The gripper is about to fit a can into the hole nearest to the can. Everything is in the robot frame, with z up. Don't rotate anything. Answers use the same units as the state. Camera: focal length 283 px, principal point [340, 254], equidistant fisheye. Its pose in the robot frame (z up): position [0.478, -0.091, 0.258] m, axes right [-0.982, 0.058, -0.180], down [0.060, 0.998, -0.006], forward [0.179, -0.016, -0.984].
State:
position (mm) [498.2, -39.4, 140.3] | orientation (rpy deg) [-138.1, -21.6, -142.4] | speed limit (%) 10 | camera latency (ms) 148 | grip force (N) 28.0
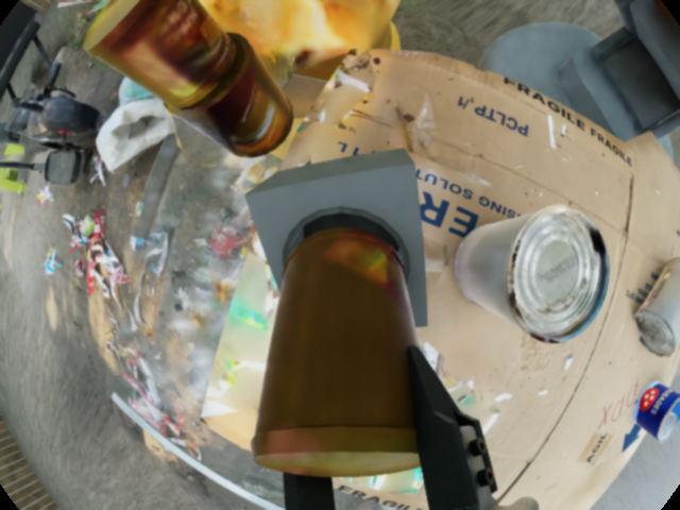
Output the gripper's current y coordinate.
-39.4
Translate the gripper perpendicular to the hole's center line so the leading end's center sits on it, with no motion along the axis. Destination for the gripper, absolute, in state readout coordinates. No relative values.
[498.3, -39.6, 140.4]
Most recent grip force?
28.0 N
